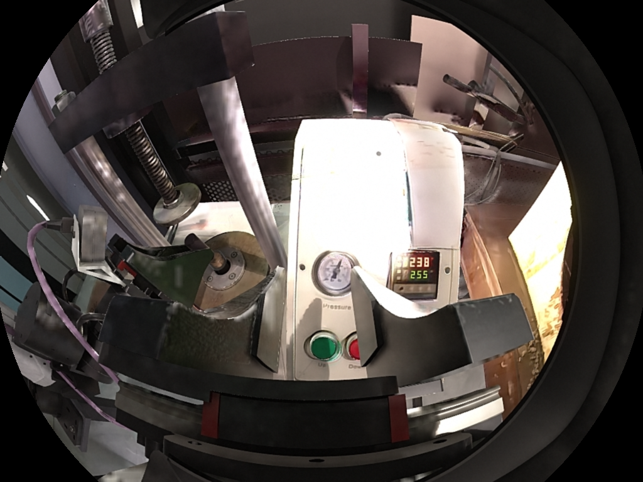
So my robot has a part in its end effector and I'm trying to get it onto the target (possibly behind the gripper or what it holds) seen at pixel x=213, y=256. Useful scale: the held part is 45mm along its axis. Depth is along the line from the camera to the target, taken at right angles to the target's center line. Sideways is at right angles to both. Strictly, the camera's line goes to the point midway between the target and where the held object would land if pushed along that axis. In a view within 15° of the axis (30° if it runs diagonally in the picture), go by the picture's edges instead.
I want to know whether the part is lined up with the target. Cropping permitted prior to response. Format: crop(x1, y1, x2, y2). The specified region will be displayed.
crop(160, 190, 260, 290)
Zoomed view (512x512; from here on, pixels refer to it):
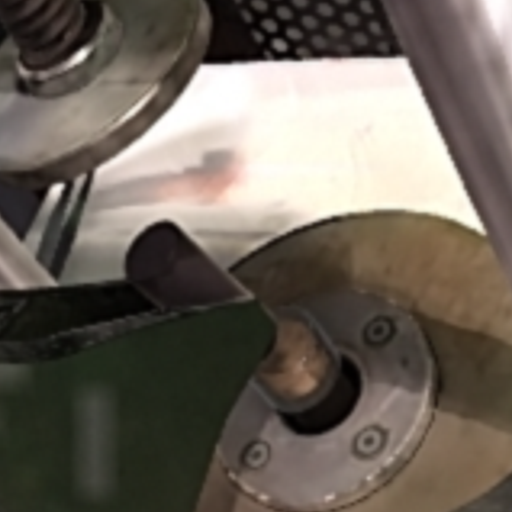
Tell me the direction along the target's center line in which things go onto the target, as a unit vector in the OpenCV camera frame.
[0.06, 0.58, 0.81]
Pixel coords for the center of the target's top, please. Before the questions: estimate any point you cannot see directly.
(275, 341)
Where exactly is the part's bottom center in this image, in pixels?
(252, 341)
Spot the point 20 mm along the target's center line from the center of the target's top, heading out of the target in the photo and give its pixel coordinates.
(242, 299)
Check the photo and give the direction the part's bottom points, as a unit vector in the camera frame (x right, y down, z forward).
[0.18, 0.52, 0.83]
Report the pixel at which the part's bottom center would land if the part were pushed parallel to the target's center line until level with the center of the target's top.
(261, 352)
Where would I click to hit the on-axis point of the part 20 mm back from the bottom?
(208, 303)
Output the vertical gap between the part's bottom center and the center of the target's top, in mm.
5.5
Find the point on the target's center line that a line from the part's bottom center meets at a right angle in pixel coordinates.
(266, 330)
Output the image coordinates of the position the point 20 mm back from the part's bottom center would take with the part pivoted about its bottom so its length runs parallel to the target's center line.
(217, 298)
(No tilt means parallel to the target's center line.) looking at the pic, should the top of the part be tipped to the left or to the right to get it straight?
right
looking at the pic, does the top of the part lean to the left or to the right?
left
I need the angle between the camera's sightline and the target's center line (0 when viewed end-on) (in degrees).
43
